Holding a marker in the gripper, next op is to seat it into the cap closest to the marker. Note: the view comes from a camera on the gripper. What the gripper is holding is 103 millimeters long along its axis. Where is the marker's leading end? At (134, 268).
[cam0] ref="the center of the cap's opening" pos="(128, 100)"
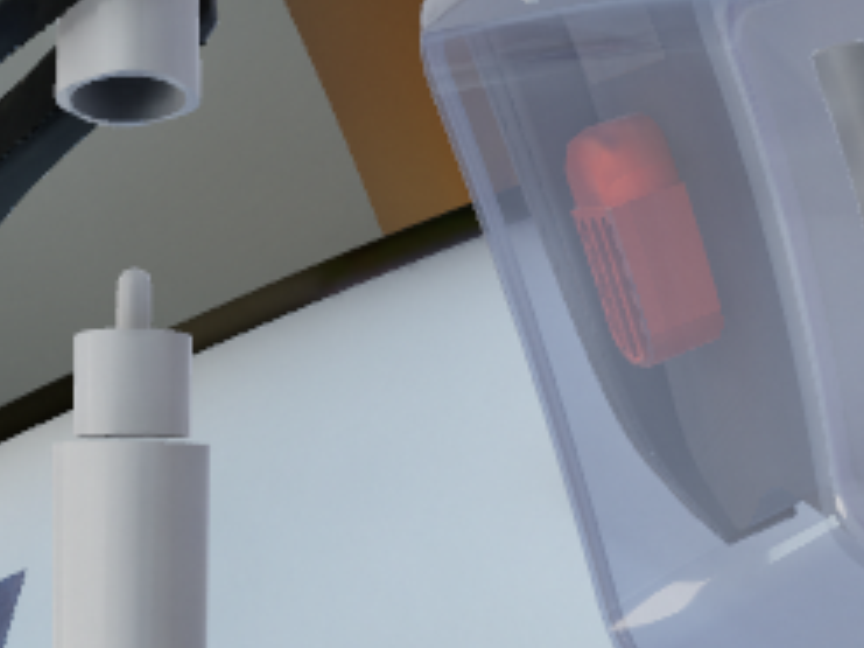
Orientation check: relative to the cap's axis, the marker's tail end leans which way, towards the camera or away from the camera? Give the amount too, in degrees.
Away, 0.1°

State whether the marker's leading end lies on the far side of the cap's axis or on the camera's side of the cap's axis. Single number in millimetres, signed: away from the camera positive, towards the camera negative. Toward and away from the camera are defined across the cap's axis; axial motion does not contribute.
-2.5
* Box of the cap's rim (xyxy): [70, 75, 186, 121]
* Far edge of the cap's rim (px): (128, 122)
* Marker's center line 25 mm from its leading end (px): (131, 549)

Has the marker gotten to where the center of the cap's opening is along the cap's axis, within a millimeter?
No
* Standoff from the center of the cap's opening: 17.7 mm
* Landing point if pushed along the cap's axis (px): (134, 89)
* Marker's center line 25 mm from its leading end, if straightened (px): (137, 549)
